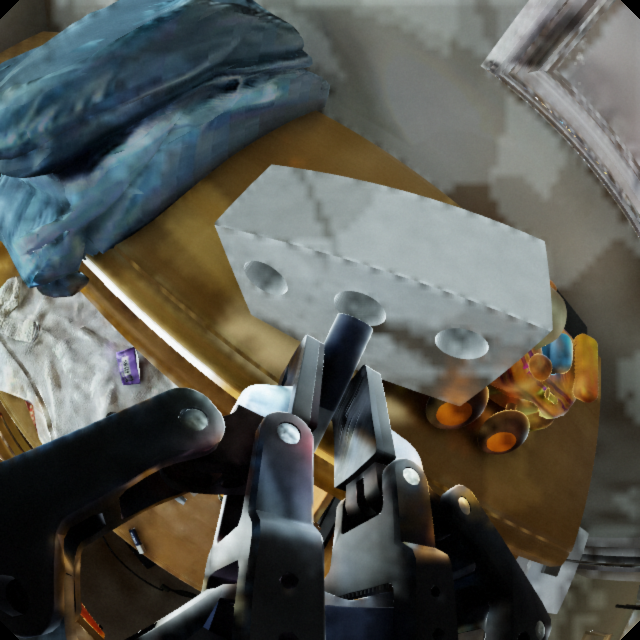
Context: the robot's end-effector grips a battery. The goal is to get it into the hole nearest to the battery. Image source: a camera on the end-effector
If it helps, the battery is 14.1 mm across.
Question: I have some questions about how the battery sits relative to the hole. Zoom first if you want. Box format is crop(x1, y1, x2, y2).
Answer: crop(300, 250, 450, 400)
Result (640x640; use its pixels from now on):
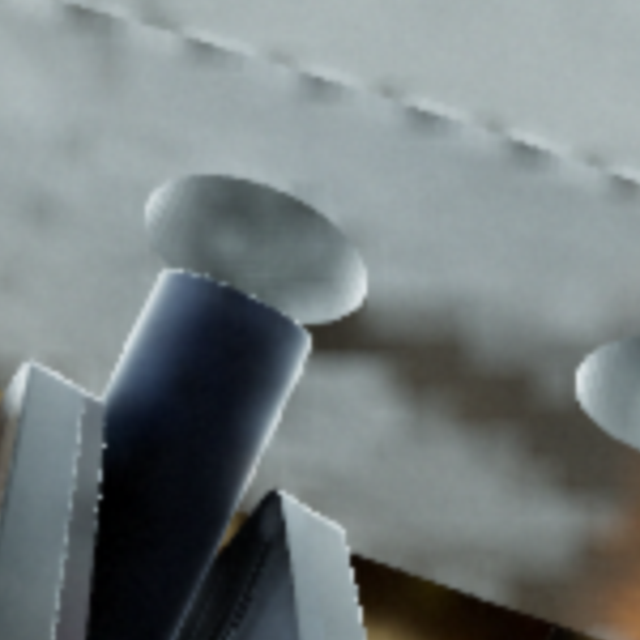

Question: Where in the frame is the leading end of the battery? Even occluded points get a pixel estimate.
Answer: [238, 304]

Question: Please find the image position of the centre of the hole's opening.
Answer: [254, 253]

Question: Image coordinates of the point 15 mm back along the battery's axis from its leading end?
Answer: [163, 465]

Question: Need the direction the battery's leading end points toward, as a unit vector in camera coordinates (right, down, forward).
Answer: [0.43, -0.89, 0.15]

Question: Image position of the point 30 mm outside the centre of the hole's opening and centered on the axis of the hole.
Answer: [116, 568]

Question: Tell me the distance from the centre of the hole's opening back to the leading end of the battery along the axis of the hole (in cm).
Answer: 0.4

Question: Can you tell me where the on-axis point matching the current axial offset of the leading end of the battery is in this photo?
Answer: [238, 289]

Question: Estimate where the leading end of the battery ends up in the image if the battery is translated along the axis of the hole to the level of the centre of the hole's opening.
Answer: [253, 268]

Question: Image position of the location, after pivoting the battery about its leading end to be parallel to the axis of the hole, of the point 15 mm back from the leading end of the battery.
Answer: [173, 454]

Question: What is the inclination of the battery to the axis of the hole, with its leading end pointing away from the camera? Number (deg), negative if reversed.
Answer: -19

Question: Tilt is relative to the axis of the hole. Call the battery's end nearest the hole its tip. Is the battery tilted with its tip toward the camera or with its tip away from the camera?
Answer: It's tilted 19° with its tip toward the camera.

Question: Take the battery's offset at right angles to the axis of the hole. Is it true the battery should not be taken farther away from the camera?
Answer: Yes

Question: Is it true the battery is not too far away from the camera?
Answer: No
